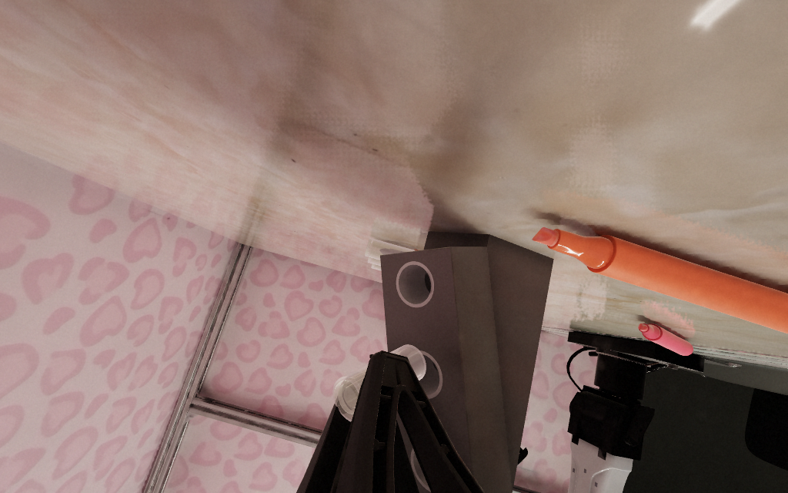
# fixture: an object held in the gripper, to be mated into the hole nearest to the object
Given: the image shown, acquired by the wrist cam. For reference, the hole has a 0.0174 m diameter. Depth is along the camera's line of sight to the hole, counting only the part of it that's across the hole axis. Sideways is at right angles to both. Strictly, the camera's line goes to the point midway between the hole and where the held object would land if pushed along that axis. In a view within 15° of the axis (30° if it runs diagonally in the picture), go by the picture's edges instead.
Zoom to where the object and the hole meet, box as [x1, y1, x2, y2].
[290, 280, 440, 430]
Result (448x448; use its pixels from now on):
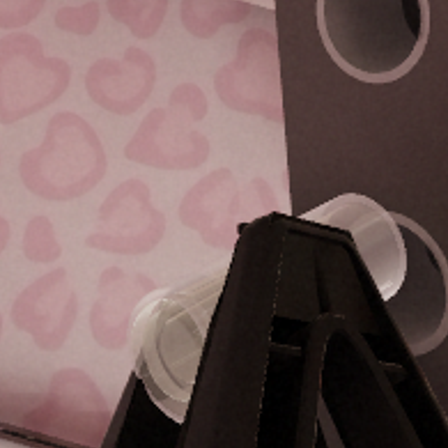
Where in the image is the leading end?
(361, 247)
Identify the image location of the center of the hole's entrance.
(393, 282)
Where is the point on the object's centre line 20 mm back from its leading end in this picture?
(268, 300)
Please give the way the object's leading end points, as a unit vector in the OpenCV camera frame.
[0.62, -0.04, 0.78]
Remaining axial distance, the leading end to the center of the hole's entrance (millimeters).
6.0 mm
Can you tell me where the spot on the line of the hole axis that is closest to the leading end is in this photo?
(370, 296)
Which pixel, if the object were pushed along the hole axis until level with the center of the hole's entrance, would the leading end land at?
(385, 235)
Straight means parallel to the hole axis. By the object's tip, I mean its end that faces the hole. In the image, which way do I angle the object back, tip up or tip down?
Tip down
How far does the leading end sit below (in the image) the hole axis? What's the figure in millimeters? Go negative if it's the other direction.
-6.2
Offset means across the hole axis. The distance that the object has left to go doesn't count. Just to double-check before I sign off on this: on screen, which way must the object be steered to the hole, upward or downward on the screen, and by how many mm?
Downward, 6.2 mm
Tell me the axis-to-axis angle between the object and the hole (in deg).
2.5
